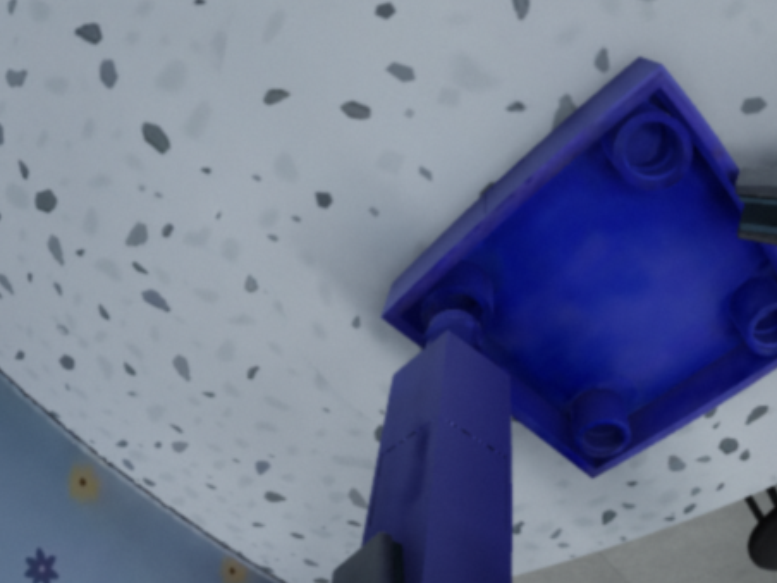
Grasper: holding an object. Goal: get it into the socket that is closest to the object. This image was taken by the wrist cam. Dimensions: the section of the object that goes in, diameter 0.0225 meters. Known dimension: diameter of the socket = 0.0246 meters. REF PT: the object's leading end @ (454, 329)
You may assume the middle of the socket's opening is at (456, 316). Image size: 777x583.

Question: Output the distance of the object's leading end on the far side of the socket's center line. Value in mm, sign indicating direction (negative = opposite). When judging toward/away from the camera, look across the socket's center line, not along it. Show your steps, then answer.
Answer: Leading end at (454, 329), socket at (456, 316)
Gap along the axis ≈ 29.3 mm
Pushed straight in, it lands at (458, 291)
Its miss has a component of 25.4 px to the near side
Scale that way ≈ 1.88 px/mm
Offset = 25.4 / 1.88 = 13.5 mm
Final answer: -13.5
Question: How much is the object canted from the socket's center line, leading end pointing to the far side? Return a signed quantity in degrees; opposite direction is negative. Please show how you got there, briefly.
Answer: If it were straight, the object would be seen about 35° from end-on
It's seen about 40° from end-on
Its rear end leans 40 - 35 = 5° to the far side, so its leading end points to the near side
Final answer: -5
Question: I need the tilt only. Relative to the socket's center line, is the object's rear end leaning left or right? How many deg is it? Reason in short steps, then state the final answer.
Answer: Leading end at (454, 329)
50 mm back along its center line: (446, 428)
If it were straight, that would be at (444, 419)
The difference has a component of 2.5 px right
At about 3.11 px/mm, that's 2.5 / 3.11 = 0.8 mm
Its rear end leans asin(0.8 / 50) = 1° that way, so its leading end points left
Final answer: 1° right
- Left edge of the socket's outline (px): (429, 313)
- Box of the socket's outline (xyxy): [429, 293, 483, 338]
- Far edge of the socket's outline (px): (454, 338)
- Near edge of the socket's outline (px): (459, 293)
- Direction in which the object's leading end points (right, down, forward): [0.09, -0.74, 0.66]
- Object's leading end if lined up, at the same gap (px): (452, 356)
